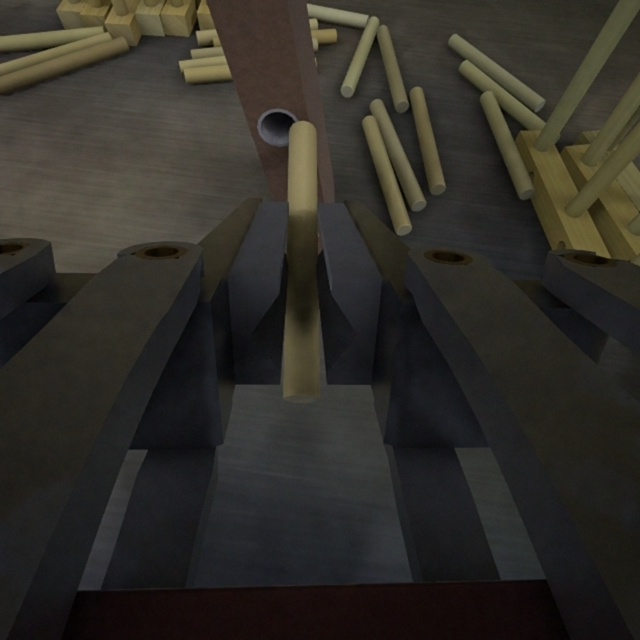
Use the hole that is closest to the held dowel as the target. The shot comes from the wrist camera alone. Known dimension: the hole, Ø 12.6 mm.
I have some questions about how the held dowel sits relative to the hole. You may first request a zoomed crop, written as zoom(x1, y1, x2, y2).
zoom(250, 70, 380, 200)
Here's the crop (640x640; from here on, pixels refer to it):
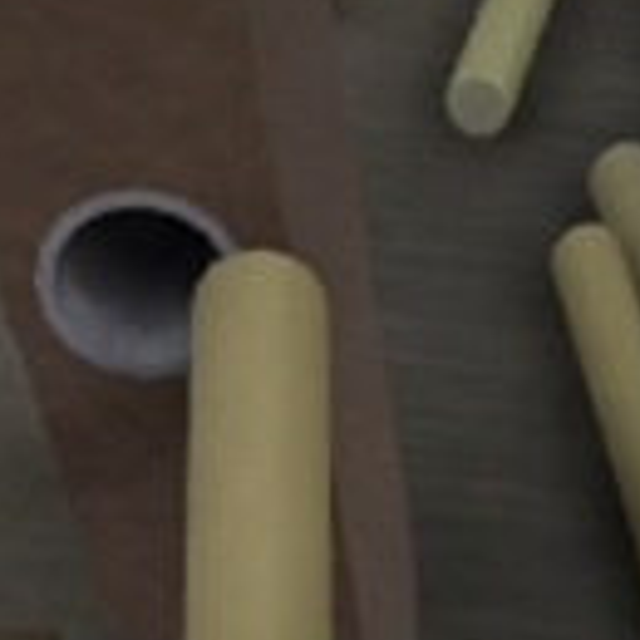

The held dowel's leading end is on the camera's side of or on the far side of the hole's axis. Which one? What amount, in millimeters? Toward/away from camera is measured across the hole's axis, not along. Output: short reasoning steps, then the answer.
Leading end at (260, 302), hole at (143, 287)
Gap along the axis ≈ 2.0 mm
Pushed straight in, it lands at (260, 283)
Its miss has a component of 12.9 px towards the camera
Scale that way ≈ 12.44 px/mm
Offset = 12.9 / 12.44 = 1.0 mm
Answer: Camera's side, 1.0 mm

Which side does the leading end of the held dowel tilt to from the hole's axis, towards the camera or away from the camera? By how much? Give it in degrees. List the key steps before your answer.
Leading end at (260, 302)
20 mm back along its center line: (259, 524)
If it were straight, that would be at (257, 507)
The difference has a component of 16.8 px away from the camera
At about 11.84 px/mm, that's 16.8 / 11.84 = 1.4 mm
Its back end leans asin(1.4 / 20) = 4° that way, so its leading end points towards the camera
Answer: Towards, 4 deg

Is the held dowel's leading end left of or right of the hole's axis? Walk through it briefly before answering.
Leading end at (260, 302), hole at (143, 287)
Gap along the axis ≈ 2.0 mm
Pushed straight in, it lands at (260, 283)
Its miss has a component of 117.4 px right
Scale that way ≈ 14.23 px/mm
Offset = 117.4 / 14.23 = 8.3 mm
Answer: Right

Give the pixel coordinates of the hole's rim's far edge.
(142, 364)

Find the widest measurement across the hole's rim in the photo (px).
184 px

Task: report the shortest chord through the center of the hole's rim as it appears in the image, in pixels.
156 px

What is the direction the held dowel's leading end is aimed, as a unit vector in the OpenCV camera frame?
[-0.01, -0.92, 0.40]

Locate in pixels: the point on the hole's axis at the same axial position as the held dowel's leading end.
(142, 307)
